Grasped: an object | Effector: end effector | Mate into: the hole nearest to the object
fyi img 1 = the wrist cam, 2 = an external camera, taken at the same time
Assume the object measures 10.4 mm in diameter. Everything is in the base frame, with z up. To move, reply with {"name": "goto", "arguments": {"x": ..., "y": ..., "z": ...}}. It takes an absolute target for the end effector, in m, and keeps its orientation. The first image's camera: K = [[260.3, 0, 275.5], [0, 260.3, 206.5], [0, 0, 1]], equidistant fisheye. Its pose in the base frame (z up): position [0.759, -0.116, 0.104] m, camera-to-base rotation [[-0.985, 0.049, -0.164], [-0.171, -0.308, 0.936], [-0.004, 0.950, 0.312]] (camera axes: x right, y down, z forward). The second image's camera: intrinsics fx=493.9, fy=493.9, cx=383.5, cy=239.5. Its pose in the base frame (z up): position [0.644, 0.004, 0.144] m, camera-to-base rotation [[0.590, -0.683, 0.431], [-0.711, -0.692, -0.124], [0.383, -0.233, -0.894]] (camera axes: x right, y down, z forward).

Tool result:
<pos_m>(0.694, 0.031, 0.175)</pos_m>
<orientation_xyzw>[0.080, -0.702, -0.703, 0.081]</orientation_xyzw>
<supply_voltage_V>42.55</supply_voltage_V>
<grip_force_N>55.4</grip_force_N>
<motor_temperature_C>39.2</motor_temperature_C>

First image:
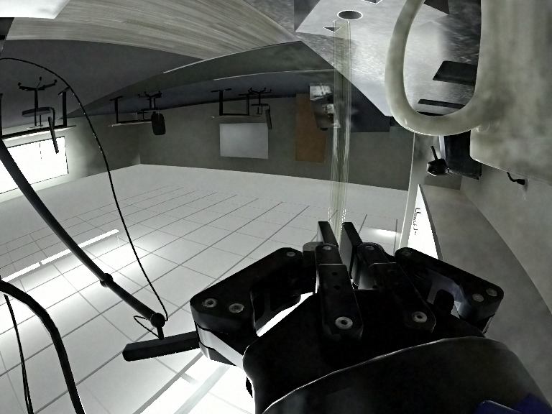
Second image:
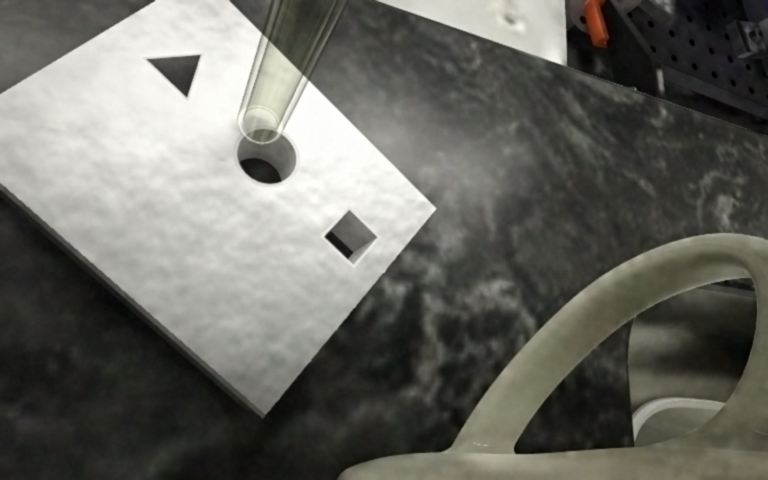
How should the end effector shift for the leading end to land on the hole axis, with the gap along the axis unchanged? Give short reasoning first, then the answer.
Now at (0.694, 0.031, 0.175)
Move by (-0.003, -0.006, 0.000)
x: 0.694 - 0.003 = 0.691
y: 0.031 - 0.006 = 0.025
z: 0.175 + 0.000 = 0.175
Answer: {"name": "goto", "arguments": {"x": 0.691, "y": 0.025, "z": 0.175}}
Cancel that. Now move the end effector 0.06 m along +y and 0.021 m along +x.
{"name": "goto", "arguments": {"x": 0.715, "y": 0.091, "z": 0.175}}
